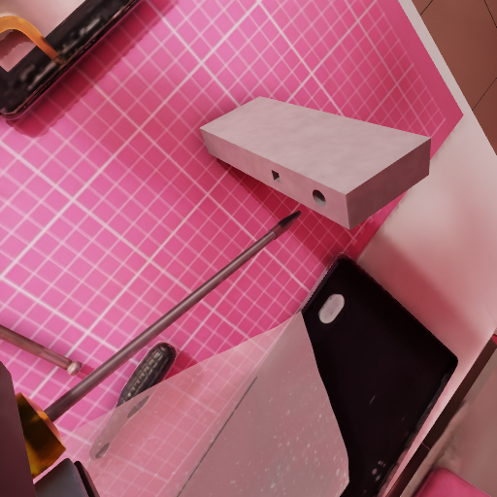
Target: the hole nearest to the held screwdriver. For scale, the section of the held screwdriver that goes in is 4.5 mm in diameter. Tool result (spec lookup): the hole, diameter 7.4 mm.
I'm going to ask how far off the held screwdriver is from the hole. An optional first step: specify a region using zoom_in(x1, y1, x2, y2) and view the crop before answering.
zoom_in(240, 140, 380, 280)
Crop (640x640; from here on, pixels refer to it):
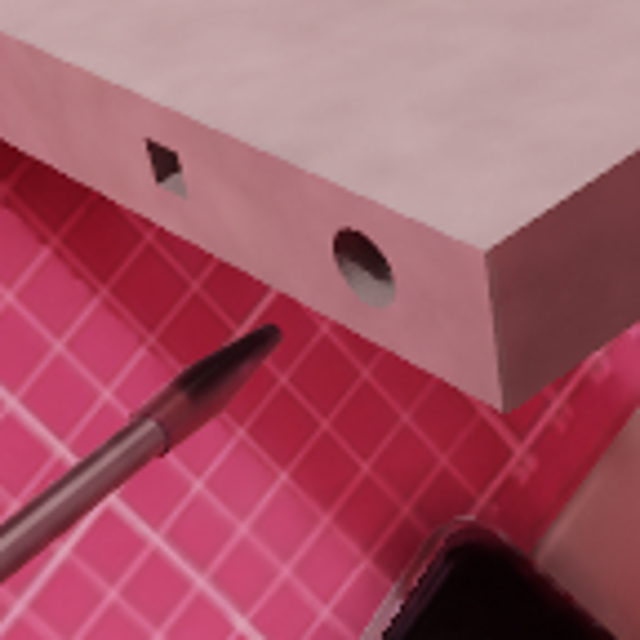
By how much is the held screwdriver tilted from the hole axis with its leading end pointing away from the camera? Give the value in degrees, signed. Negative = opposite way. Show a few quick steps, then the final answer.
If it were straight, the held screwdriver would be seen about 65° from end-on
It's seen about 45° from end-on
Its back end leans 65 - 45 = 20° nearer to the camera, so its leading end points further from the camera
So: 20
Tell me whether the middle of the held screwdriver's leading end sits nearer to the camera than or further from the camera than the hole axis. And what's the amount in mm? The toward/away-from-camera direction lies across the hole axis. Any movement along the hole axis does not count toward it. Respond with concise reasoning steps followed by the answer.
Leading end at (272, 333), hole at (364, 268)
Gap along the axis ≈ 9.8 mm
Pushed straight in, it lands at (365, 272)
Its miss has a component of 1.0 px further from the camera
Scale that way ≈ 6.17 px/mm
Offset = 1.0 / 6.17 = 0.2 mm
So: 0.2 mm further
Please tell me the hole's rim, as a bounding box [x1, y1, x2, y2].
[333, 227, 396, 308]
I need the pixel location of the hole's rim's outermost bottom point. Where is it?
(389, 307)
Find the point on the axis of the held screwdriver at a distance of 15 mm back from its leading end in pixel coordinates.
(161, 425)
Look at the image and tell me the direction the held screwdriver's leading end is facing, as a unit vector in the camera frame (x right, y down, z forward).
[0.63, -0.51, 0.58]
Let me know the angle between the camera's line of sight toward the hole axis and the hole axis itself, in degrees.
61
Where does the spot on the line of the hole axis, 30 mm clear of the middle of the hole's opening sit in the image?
(68, 462)
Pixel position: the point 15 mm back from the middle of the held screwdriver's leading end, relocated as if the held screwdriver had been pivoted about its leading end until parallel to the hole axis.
(123, 431)
